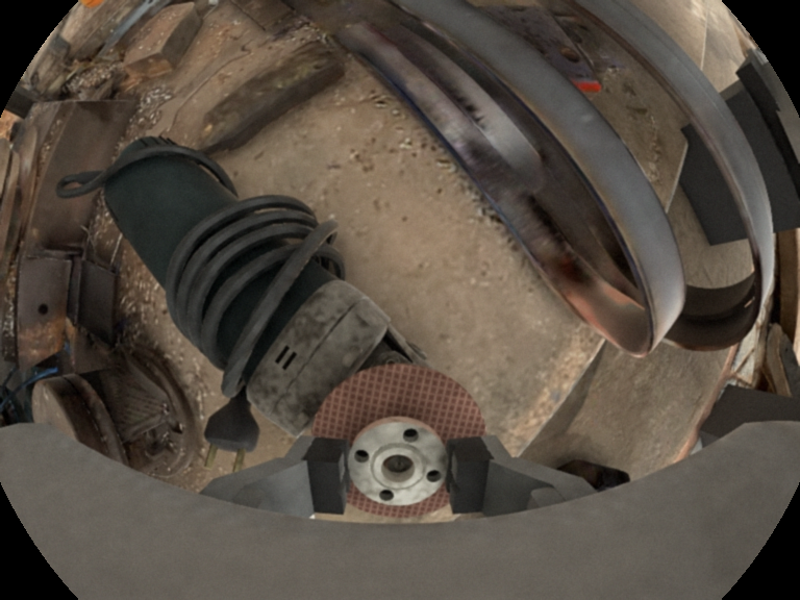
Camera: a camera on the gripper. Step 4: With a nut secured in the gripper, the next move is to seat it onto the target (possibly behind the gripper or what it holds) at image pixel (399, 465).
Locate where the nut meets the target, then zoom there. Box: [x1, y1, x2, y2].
[300, 400, 450, 550]
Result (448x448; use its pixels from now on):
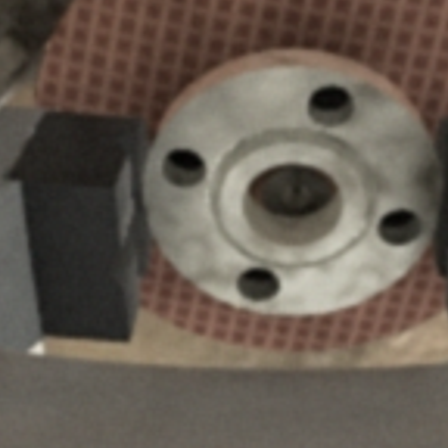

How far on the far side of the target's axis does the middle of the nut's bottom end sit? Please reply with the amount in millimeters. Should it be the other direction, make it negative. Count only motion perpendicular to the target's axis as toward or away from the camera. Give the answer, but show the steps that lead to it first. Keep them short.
Leading end at [292, 178], target at [296, 196]
Gap along the axis ≈ 1.6 mm
Pushed straight on, it lands at [292, 171]
Its miss has a component of 25.6 px nearer to the camera
Scale that way ≈ 7.83 px/mm
Offset = 25.6 / 7.83 = 3.3 mm
Final answer: -3.3

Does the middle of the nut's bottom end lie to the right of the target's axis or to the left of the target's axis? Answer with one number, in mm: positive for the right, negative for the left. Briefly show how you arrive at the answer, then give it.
Leading end at [292, 178], target at [296, 196]
Gap along the axis ≈ 1.6 mm
Pushed straight on, it lands at [292, 171]
Its miss has a component of 3.8 px to the left
Scale that way ≈ 9.42 px/mm
Offset = 3.8 / 9.42 = 0.4 mm
Final answer: -0.4
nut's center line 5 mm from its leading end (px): [292, 200]
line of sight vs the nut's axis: 29°
